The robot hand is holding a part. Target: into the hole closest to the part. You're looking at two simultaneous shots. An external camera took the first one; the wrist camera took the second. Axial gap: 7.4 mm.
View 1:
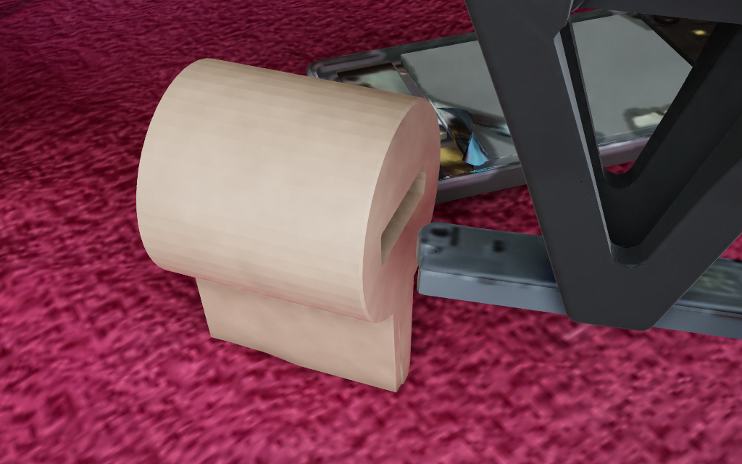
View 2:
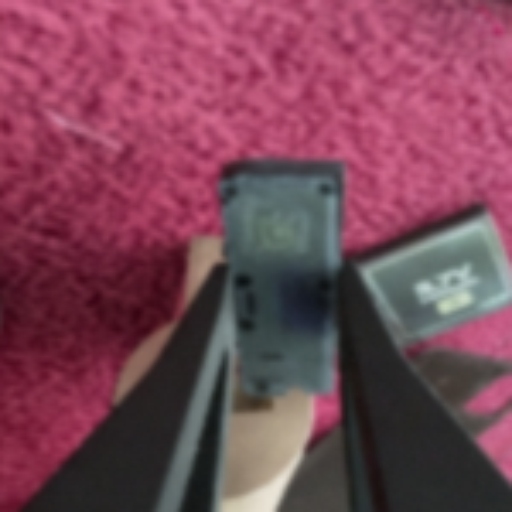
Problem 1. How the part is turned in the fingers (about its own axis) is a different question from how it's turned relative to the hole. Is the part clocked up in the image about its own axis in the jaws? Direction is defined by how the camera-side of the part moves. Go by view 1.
yes
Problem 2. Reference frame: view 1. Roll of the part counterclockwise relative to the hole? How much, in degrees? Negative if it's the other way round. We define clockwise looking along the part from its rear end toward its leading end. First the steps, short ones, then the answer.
Across its leading end, its midline runs from (413, 265) to (415, 243)
Matched to the hole, that would run from (413, 263) to (415, 244)
So it's rolled about 14° clockwise
So: -14
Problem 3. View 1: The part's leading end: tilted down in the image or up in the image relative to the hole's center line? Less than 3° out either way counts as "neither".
down
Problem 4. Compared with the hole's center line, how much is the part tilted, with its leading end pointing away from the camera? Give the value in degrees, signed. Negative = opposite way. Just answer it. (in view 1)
-13
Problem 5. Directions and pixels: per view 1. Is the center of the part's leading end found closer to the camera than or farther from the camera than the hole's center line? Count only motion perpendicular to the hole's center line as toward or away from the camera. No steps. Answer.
closer
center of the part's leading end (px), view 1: (414, 254)
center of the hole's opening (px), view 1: (404, 212)
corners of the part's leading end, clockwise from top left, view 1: (420, 221), (417, 242), (408, 289), (411, 266)
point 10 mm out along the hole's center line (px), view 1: (452, 222)
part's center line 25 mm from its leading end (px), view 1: (550, 271)
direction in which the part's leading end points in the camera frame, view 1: [-0.99, -0.13, 0.08]
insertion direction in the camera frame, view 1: [-0.93, -0.21, 0.30]
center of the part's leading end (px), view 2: (288, 389)
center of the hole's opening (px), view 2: (217, 398)
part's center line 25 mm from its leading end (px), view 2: (285, 318)
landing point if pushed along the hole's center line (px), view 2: (281, 406)
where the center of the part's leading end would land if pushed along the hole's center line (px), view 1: (377, 245)
